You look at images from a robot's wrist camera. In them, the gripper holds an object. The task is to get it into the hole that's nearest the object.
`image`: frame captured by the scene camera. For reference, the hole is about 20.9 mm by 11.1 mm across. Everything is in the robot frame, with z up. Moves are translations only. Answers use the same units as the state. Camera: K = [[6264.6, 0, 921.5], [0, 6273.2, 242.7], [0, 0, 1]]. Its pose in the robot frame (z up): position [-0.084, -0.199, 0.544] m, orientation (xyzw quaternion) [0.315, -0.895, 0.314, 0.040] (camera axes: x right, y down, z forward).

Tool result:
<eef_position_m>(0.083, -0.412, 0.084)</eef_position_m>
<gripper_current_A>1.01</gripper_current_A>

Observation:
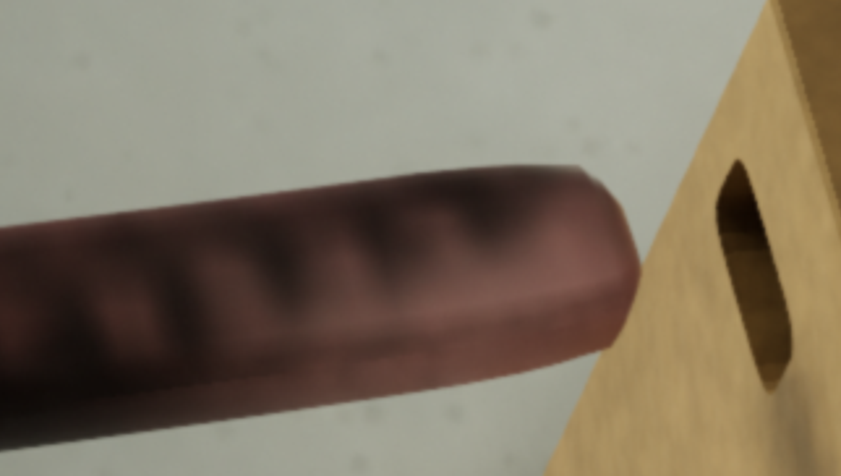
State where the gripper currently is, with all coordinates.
(0.083, -0.412, 0.084)

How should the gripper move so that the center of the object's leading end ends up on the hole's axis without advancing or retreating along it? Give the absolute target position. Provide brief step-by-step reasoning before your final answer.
Now at (0.083, -0.412, 0.084)
Move by (-0.001, 0.001, -0.004)
x: 0.083 - 0.001 = 0.082
y: -0.412 + 0.001 = -0.411
z: 0.084 - 0.004 = 0.080
Answer: (0.082, -0.411, 0.080)
